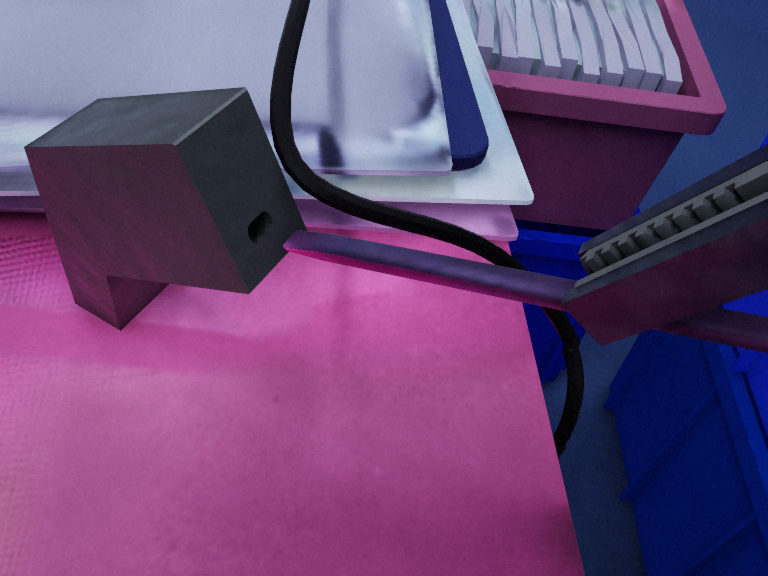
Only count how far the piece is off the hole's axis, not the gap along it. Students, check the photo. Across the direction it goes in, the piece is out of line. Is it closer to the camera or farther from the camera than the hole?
Farther
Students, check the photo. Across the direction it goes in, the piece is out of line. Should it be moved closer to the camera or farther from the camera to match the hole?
Closer
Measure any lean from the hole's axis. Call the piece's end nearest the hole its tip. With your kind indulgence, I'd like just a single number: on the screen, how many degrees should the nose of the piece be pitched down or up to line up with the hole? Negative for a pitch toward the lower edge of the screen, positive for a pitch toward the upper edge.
-6°
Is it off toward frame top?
No
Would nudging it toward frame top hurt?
No
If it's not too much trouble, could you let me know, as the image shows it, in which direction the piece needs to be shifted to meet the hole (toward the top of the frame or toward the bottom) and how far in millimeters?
Toward the top of the frame, 2 mm
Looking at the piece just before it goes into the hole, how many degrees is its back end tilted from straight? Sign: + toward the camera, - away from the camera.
-10°
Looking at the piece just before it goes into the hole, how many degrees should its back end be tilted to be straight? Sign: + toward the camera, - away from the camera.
+10°
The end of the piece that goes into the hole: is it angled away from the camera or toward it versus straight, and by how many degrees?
Toward the camera, 10°
